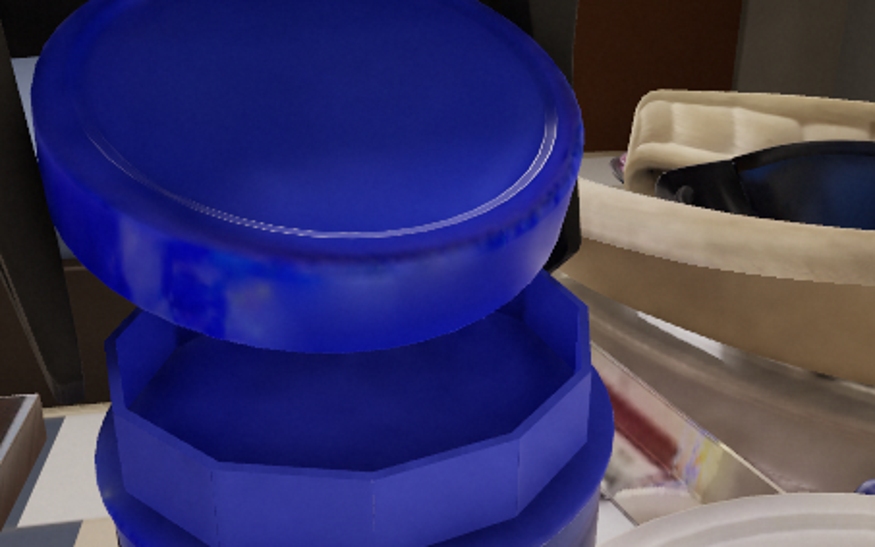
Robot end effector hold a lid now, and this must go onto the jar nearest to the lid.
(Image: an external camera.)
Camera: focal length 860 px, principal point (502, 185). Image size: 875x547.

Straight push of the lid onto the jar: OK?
No. Swing the lid's upper end 7° left and 20° to the far side, pivoting on its bottom. Move the lid 4.4 mm right and 13.3 mm to the near side. Then push it straight on.
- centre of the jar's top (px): (359, 322)
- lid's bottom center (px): (322, 155)
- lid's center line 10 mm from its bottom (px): (328, 100)
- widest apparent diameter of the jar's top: 487 px
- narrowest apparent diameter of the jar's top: 249 px
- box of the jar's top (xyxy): [105, 229, 591, 478]
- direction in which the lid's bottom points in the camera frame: [-0.20, 0.76, 0.62]
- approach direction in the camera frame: [-0.03, 0.94, 0.35]
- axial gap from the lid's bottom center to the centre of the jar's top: 21.6 mm
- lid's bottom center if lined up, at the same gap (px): (355, 184)
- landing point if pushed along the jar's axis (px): (328, 283)
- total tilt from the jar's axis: 21°
